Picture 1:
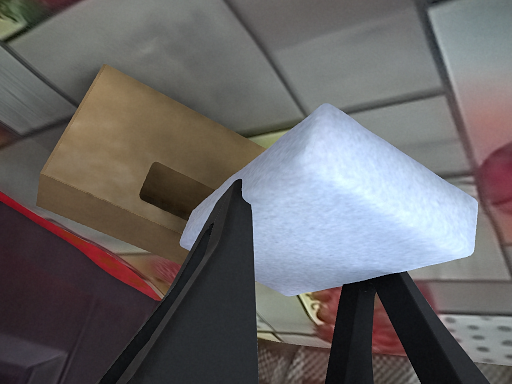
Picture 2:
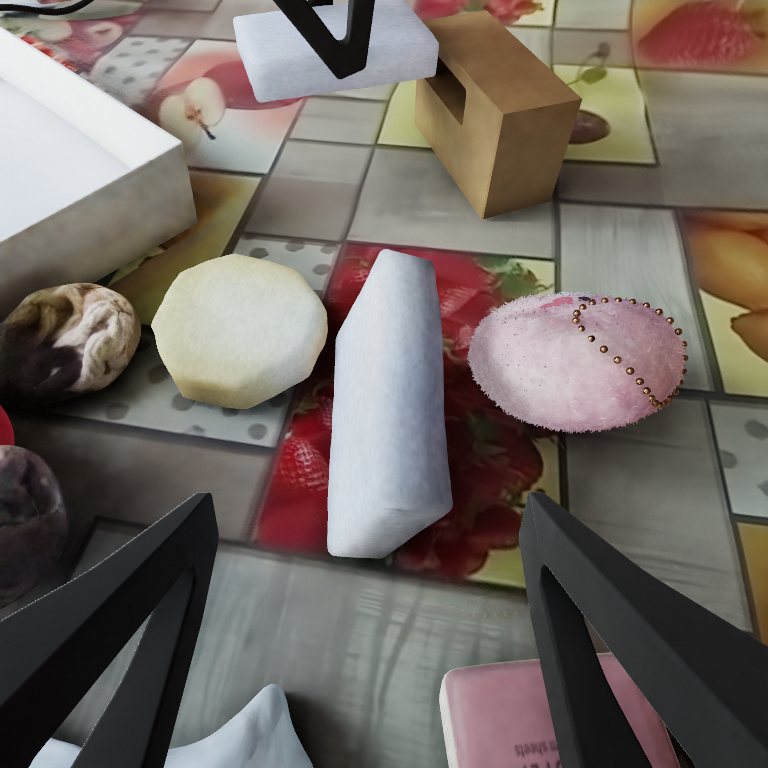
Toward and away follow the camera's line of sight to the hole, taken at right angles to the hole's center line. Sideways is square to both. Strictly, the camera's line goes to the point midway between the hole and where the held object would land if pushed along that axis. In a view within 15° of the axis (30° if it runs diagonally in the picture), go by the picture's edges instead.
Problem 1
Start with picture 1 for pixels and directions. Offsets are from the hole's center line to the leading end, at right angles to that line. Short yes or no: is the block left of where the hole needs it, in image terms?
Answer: No
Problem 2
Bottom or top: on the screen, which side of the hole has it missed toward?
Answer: bottom
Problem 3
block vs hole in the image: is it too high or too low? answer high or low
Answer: low
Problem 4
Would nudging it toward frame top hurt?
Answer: No
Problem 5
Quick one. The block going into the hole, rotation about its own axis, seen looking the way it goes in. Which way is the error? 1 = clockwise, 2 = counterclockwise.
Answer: 1
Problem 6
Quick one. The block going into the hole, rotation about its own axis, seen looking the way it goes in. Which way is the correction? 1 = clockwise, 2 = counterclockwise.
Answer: 2
